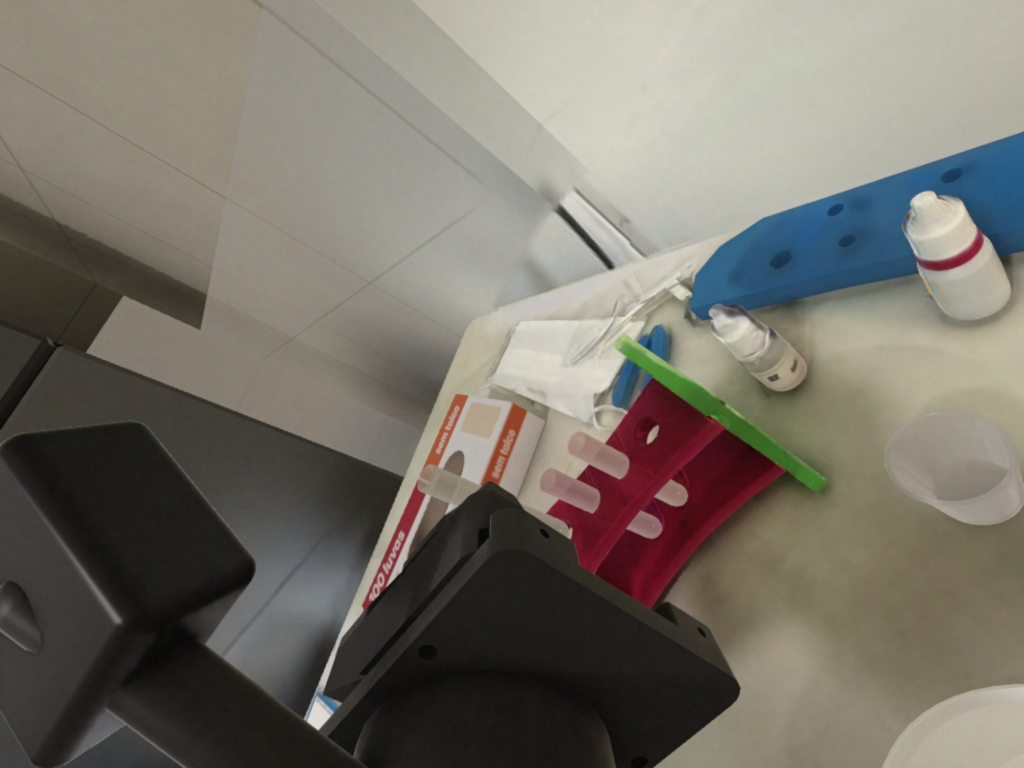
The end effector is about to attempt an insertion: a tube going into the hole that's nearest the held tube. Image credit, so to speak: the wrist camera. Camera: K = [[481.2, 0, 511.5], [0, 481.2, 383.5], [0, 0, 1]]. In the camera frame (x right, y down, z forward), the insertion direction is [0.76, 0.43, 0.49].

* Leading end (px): [565, 535]
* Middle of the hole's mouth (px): [561, 533]
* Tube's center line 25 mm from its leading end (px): [524, 518]
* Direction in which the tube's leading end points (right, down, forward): [0.76, 0.44, 0.48]
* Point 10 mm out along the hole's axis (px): [546, 527]
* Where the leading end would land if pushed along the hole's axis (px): [569, 537]

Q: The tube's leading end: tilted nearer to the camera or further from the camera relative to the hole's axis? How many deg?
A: 1° nearer

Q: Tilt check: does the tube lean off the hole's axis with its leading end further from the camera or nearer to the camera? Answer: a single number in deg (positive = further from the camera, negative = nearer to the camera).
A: -1

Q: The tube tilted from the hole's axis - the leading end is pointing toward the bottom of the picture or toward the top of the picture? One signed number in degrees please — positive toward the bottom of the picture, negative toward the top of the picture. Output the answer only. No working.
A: 1

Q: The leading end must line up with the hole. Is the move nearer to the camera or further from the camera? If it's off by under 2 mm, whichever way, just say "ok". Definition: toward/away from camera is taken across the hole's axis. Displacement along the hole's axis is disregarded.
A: Further

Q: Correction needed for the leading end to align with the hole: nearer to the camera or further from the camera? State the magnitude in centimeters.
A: 0.6 cm further

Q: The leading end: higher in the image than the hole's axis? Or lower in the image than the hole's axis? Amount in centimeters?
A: 0.0 cm
